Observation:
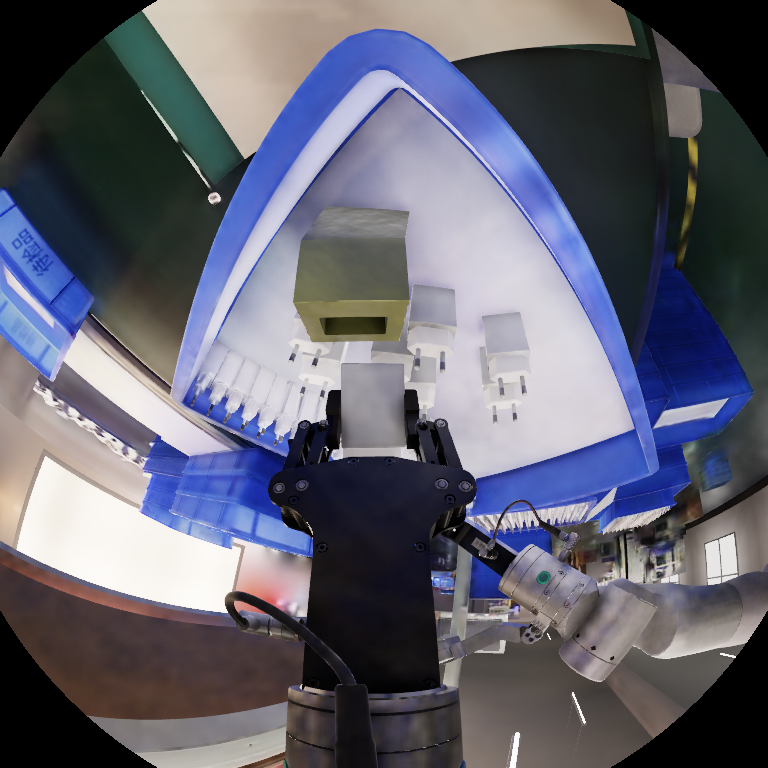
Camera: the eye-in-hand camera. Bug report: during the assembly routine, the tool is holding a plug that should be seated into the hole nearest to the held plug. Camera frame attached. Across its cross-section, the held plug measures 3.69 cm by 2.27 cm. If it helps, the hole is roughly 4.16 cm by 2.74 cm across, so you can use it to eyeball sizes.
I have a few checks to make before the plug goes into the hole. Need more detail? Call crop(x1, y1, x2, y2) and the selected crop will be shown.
crop(290, 240, 520, 470)
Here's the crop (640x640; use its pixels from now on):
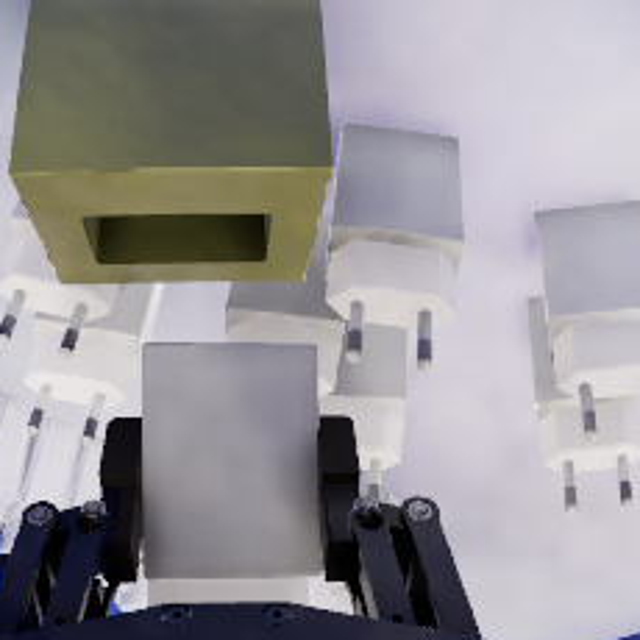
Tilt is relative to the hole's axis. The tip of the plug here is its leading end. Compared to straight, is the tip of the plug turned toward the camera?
Yes
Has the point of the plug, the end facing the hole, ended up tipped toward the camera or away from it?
Toward the camera
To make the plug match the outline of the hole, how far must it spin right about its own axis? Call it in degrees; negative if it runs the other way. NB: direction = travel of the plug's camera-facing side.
-5
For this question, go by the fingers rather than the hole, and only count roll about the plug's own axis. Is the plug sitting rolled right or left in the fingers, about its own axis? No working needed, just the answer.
Right
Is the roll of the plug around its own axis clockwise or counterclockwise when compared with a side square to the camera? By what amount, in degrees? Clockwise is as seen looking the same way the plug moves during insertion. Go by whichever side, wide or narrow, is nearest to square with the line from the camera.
Clockwise, 6°
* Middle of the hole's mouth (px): (178, 240)
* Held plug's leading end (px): (226, 350)
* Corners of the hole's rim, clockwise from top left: (80, 216), (272, 213), (266, 262), (96, 264)
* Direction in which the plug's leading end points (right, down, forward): [-0.01, -0.99, 0.11]
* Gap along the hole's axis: 27 mm
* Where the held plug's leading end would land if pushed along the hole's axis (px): (224, 238)
